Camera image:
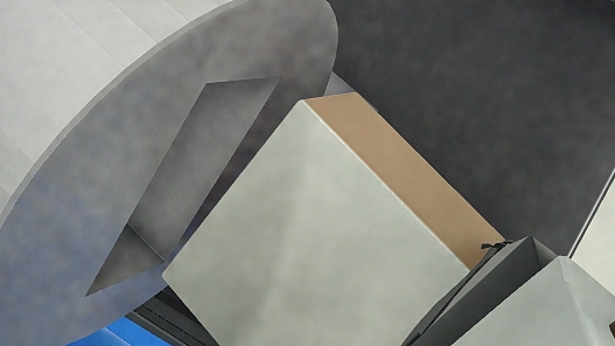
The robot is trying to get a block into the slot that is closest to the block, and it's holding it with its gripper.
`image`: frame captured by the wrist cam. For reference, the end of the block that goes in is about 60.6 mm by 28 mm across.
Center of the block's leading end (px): (256, 184)
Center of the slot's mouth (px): (182, 187)
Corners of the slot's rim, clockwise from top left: (206, 83), (282, 76), (165, 262), (84, 297)
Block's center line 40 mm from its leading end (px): (367, 308)
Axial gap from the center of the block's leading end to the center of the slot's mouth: 10.3 mm
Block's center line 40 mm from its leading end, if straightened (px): (377, 297)
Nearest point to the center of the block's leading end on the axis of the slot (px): (212, 216)
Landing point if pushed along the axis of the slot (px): (227, 157)
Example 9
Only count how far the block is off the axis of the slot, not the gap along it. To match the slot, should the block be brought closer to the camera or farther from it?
Closer
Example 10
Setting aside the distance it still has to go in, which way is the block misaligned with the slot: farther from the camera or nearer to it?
Farther
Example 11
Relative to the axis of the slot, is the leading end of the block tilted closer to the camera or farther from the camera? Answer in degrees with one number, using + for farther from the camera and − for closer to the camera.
-1.9
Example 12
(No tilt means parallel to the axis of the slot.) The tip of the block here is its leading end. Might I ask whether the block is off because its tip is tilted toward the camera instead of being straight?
Yes
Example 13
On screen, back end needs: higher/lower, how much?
Higher, 5.0°
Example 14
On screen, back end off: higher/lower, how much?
Lower, 5.0°
